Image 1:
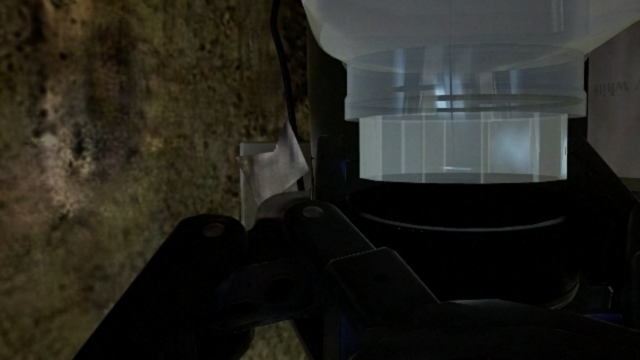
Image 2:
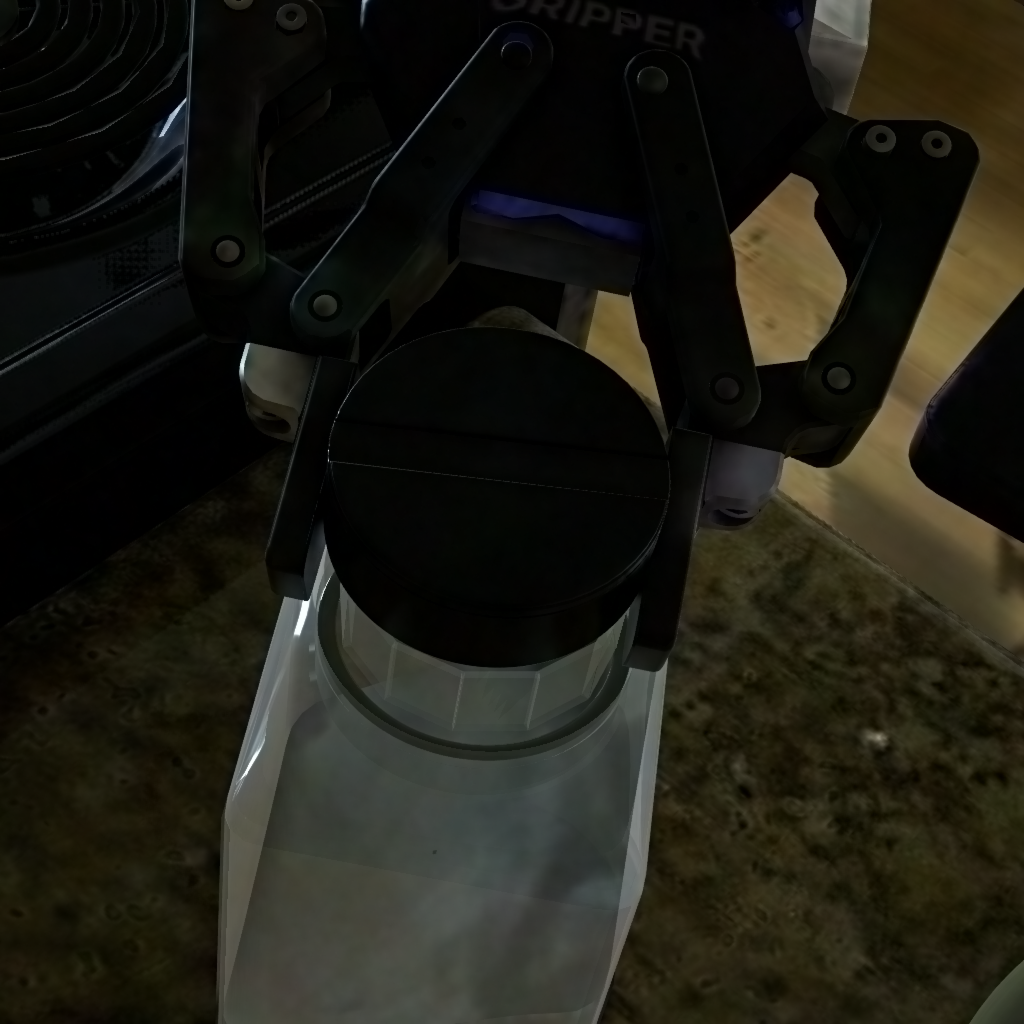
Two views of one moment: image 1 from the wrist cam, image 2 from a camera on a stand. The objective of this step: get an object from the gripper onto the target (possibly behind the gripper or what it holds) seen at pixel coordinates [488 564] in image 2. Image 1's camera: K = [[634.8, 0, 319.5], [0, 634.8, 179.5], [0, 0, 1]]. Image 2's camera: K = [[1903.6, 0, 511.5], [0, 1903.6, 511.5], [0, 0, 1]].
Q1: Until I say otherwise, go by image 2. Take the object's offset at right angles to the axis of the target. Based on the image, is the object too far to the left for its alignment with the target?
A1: Yes
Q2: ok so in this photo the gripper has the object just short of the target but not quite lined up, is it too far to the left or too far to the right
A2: too far to the left
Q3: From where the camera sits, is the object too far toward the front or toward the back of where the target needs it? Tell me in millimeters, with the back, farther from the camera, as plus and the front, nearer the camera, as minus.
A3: +3.9 mm
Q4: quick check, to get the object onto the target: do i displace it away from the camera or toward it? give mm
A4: toward the camera, 3.9 mm
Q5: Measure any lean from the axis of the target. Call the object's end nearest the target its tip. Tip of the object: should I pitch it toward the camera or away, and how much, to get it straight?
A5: Toward, 7.7°
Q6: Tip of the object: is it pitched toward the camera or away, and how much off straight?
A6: Away, 7.7°
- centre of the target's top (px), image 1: x=460, y=177
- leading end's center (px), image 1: x=458, y=200
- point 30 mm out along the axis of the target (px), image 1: x=460, y=298
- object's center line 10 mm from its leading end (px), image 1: x=457, y=240
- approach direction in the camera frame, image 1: [-0.01, -1.00, -0.06]
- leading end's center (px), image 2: x=488, y=525
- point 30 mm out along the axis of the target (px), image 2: x=510, y=441
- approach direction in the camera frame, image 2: [-0.13, 0.66, 0.74]
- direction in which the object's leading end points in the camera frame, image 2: [-0.12, 0.56, 0.82]
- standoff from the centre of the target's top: 5.4 mm
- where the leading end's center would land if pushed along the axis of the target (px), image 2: x=484, y=545
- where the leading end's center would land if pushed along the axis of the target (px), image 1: x=458, y=177
